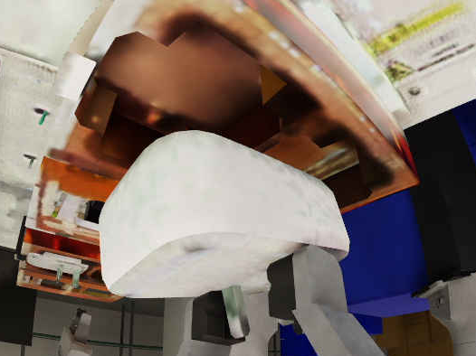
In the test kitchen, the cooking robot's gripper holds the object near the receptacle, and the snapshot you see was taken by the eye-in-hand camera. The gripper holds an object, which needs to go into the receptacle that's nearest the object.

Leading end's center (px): [222, 195]
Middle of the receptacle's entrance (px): [176, 117]
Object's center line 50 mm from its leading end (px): [252, 336]
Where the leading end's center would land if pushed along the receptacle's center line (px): [225, 108]

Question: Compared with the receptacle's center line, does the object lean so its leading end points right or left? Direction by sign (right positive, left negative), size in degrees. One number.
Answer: -12

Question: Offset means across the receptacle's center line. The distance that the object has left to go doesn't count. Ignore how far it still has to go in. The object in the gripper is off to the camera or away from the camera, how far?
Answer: To the camera, 8.3 mm.

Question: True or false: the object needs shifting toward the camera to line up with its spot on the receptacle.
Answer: False
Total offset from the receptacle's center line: 22.7 mm
